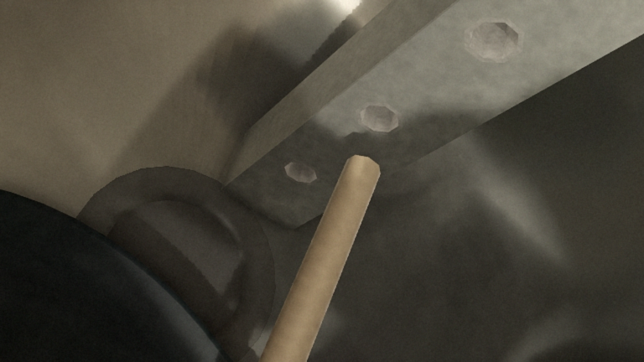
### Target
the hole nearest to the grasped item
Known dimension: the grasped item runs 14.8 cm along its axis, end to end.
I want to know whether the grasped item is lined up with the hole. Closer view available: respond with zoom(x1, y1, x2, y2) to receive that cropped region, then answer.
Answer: zoom(250, 20, 510, 280)
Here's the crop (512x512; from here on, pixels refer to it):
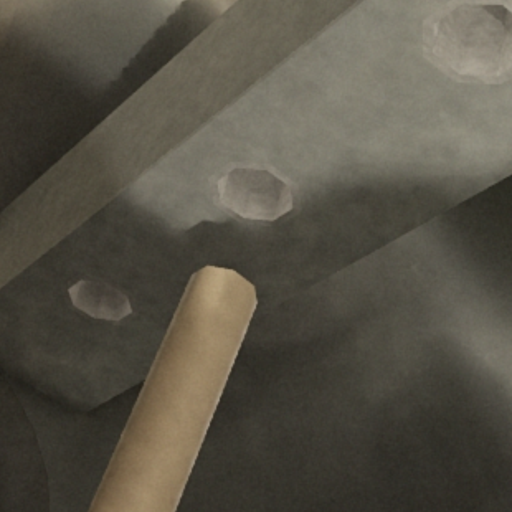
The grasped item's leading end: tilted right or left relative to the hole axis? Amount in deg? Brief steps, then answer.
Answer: Leading end at (224, 288)
30 mm back along its center line: (157, 450)
If it were straight, that would be at (176, 455)
The difference has a component of 19.9 px left
At about 7.13 px/mm, that's 19.9 / 7.13 = 2.8 mm
Its back end leans asin(2.8 / 30) = 5° that way, so its leading end points right
=> right, 5 degrees
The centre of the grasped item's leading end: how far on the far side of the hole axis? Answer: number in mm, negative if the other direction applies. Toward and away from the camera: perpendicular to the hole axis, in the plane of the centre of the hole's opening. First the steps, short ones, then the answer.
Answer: Leading end at (224, 288), hole at (254, 194)
Gap along the axis ≈ 23.9 mm
Pushed straight in, it lands at (257, 175)
Its miss has a component of 18.9 px toward the camera
Scale that way ≈ 3.97 px/mm
Offset = 18.9 / 3.97 = 4.8 mm
=> -4.8
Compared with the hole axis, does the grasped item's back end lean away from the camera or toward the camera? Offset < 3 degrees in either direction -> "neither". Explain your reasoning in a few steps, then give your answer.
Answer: If it were straight, the grasped item would be seen about 54° from end-on
It's seen about 55° from end-on
Its back end leans 55 - 54 = 1° away from the camera, so its leading end points toward the camera
=> neither
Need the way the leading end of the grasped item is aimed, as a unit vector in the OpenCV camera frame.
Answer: [0.35, -0.77, 0.53]
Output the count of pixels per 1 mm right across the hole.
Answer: 6.0
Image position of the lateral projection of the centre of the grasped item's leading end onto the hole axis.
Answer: (222, 306)
